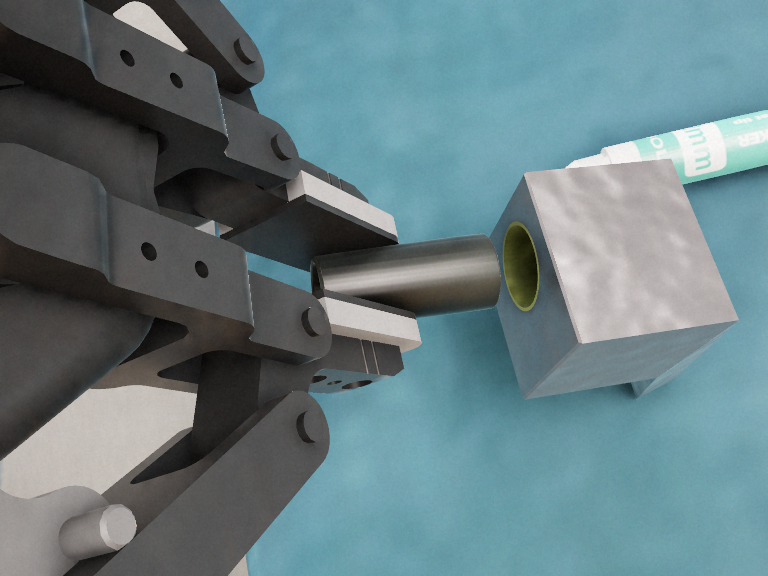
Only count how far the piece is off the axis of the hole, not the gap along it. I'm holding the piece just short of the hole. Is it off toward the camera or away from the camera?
It's off away from the camera.
